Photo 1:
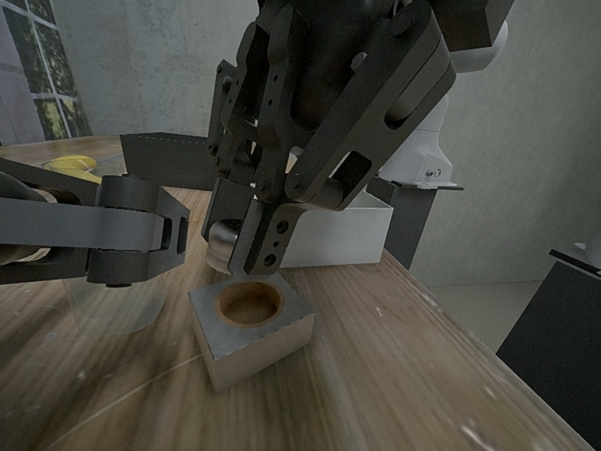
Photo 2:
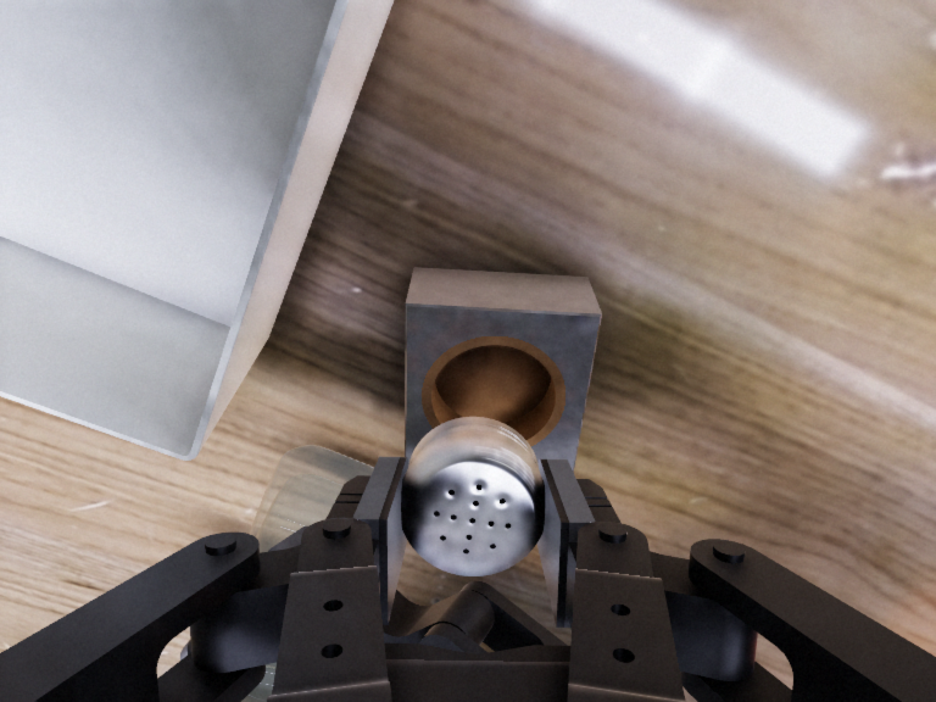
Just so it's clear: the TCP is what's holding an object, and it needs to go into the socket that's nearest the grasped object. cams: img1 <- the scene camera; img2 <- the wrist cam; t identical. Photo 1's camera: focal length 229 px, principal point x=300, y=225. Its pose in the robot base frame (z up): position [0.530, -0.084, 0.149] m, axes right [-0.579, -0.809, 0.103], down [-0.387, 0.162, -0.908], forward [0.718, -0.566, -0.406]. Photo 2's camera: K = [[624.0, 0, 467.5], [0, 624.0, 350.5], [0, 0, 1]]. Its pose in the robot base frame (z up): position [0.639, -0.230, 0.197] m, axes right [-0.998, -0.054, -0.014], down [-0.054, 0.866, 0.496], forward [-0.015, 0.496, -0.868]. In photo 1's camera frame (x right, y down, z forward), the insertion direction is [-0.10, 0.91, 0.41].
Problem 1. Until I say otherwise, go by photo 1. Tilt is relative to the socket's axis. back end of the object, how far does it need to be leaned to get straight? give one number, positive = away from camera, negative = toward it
-7°

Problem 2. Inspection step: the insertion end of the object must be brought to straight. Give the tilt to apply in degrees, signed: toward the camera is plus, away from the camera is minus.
-7°

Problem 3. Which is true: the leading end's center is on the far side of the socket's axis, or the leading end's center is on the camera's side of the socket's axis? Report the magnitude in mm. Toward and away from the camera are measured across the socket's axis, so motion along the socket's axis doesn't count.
far side, 2.3 mm

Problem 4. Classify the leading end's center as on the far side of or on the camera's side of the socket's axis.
far side

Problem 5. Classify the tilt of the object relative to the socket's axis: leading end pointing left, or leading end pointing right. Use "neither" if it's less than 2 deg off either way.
left

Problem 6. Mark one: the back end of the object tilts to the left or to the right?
right

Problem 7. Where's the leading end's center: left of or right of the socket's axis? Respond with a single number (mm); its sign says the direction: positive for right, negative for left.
-7.7

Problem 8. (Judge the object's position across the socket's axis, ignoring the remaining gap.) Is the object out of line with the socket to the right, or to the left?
left

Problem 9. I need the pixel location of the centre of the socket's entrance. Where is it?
x=250, y=300

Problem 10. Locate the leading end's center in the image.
x=237, y=260

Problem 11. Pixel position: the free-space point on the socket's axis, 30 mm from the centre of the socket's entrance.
x=251, y=257

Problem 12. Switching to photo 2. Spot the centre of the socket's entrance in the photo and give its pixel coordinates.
x=493, y=399

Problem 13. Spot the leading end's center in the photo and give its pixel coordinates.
x=473, y=478

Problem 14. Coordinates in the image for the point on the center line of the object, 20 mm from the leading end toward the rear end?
x=472, y=519

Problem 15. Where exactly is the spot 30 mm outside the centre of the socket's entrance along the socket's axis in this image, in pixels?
x=496, y=468

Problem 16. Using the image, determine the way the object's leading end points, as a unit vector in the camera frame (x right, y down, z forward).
[0.02, -0.26, 0.97]

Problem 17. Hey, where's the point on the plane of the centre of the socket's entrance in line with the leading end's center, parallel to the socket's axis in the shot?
x=474, y=416

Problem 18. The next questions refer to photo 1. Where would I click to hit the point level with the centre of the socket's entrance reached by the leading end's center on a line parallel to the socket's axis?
x=237, y=298
